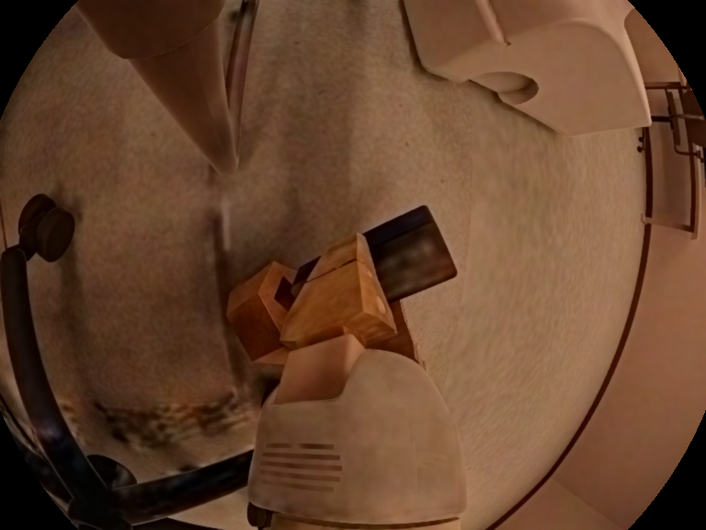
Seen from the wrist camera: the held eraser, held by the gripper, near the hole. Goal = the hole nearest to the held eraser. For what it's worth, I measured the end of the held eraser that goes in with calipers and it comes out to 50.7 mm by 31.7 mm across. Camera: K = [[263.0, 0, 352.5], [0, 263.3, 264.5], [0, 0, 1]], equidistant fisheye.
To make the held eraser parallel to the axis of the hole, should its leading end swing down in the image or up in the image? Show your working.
Leading end at [310, 298]
50 mm back along its center line: [359, 277]
If it were straight, that would be at [356, 271]
The difference has a component of 6.8 px down in the image
At about 1.26 px/mm, that's 6.8 / 1.26 = 5.4 mm
Its tail end leans asin(5.4 / 50) = 6° that way, so its leading end points up in the image
Final answer: Down
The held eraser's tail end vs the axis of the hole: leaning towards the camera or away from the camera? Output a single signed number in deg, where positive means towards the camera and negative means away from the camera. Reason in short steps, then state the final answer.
If it were straight, the held eraser would be seen about 58° from end-on
It's seen about 59° from end-on
Its tail end leans 59 - 58 = 1° away from the camera, so its leading end points towards the camera
Final answer: -1
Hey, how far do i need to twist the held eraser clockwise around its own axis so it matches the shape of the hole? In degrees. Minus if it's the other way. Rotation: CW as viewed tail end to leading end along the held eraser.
1
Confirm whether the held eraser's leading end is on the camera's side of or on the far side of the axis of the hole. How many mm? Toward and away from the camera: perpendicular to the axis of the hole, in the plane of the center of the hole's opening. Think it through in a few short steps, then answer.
Leading end at [310, 298], hole at [298, 305]
Gap along the axis ≈ 16.6 mm
Pushed straight in, it lands at [296, 306]
Its miss has a component of 2.3 px towards the camera
Scale that way ≈ 0.62 px/mm
Offset = 2.3 / 0.62 = 3.7 mm
Final answer: Camera's side, 3.7 mm
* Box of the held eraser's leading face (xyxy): [288, 268, 328, 329]
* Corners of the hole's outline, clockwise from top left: [283, 275], [319, 310], [314, 334], [273, 298]
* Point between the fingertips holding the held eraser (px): [370, 269]
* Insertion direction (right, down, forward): [-0.80, 0.49, 0.34]
